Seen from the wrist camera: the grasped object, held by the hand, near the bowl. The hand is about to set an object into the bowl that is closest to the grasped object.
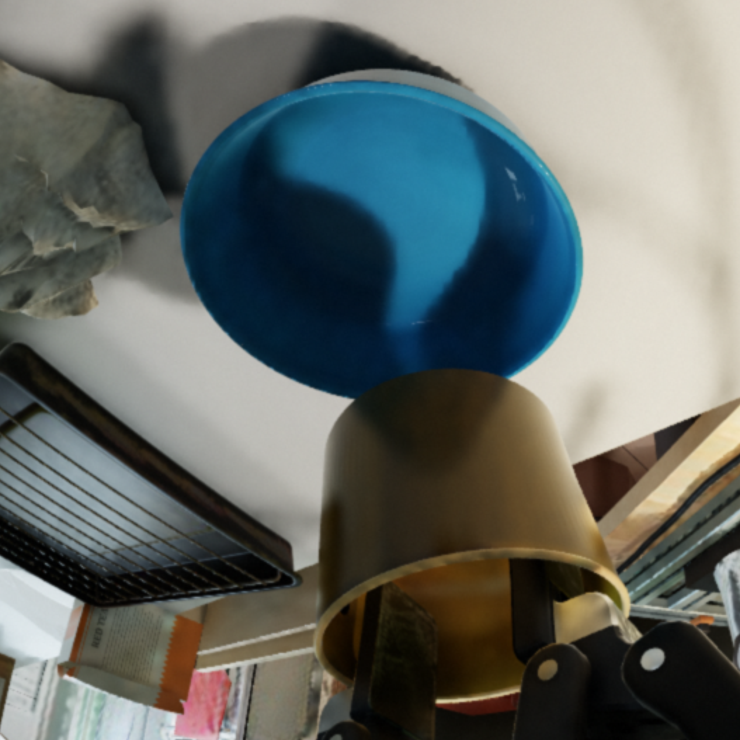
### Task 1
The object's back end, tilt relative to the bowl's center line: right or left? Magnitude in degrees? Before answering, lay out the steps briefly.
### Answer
Leading end at [443, 459]
50 mm back along its center line: [469, 621]
If it were straight, that would be at [427, 635]
The difference has a component of 36.2 px right
At about 4.31 px/mm, that's 36.2 / 4.31 = 8.4 mm
Its back end leans asin(8.4 / 50) = 10° that way, so its leading end points left
=> right, 10°
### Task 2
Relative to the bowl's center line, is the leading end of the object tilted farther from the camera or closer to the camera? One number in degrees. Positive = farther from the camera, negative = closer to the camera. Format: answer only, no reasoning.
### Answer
11
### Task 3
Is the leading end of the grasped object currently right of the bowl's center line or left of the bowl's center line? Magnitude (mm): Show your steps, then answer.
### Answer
Leading end at [443, 459], bowl at [372, 275]
Gap along the axis ≈ 41.2 mm
Pushed straight in, it lands at [455, 349]
Its miss has a component of 95.0 px right
Scale that way ≈ 3.36 px/mm
Offset = 95.0 / 3.36 = 28.3 mm
=> right, 28.3 mm
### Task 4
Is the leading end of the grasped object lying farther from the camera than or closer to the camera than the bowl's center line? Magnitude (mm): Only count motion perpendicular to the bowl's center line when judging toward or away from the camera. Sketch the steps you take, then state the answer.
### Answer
Leading end at [443, 459], bowl at [372, 275]
Gap along the axis ≈ 41.2 mm
Pushed straight in, it lands at [455, 349]
Its miss has a component of 58.0 px farther from the camera
Scale that way ≈ 2.41 px/mm
Offset = 58.0 / 2.41 = 24.1 mm
=> farther, 24.1 mm
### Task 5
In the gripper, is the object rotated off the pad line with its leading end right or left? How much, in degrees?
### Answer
left, 1°
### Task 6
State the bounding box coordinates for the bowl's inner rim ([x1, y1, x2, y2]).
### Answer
[187, 92, 574, 400]
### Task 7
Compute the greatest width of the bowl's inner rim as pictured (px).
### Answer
390 px
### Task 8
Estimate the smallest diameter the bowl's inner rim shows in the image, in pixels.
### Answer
303 px
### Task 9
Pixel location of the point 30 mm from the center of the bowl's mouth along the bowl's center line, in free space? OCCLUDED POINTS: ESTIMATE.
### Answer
[352, 352]
